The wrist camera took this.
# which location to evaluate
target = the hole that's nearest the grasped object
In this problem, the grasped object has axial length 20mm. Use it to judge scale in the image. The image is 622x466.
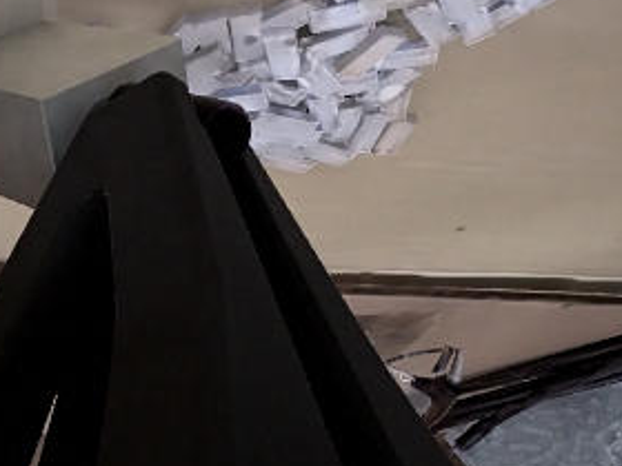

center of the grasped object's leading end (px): [128, 107]
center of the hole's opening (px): [107, 130]
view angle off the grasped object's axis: 32 deg
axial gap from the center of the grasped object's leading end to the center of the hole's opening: 3 mm
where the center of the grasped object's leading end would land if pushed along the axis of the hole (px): [113, 104]

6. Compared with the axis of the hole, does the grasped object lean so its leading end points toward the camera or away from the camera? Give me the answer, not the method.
away

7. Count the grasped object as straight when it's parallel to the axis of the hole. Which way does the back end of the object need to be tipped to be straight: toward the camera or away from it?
The back end needs to be tipped away from the camera.

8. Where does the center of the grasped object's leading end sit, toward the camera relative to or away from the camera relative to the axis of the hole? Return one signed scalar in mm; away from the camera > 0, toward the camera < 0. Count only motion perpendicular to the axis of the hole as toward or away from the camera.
0

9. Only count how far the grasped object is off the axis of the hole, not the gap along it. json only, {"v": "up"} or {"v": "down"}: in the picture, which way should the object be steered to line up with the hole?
{"v": "down"}
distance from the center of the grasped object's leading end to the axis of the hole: 3 mm
